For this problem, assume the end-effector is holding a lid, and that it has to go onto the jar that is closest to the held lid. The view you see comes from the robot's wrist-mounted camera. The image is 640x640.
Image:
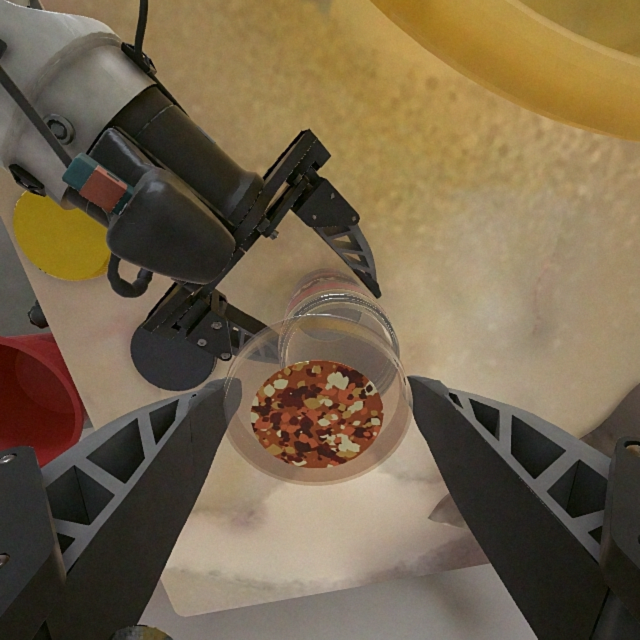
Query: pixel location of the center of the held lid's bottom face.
(316,396)

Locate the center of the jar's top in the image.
(340,362)

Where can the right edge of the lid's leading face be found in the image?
(406,384)

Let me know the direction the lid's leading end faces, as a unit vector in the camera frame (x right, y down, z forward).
[-0.03, -0.38, 0.92]

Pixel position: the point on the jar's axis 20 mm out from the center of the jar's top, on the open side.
(345,380)

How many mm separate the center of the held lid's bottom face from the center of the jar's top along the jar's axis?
38.1 mm

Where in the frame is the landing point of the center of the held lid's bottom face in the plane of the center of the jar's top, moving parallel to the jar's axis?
(314,357)

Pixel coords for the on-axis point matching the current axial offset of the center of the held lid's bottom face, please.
(350,402)

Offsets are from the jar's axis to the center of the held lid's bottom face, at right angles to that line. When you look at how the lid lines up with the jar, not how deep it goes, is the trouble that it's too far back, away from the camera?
No

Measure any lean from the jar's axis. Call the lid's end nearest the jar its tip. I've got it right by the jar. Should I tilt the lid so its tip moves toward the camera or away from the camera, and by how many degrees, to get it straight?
Tip away from the camera, 6.9°
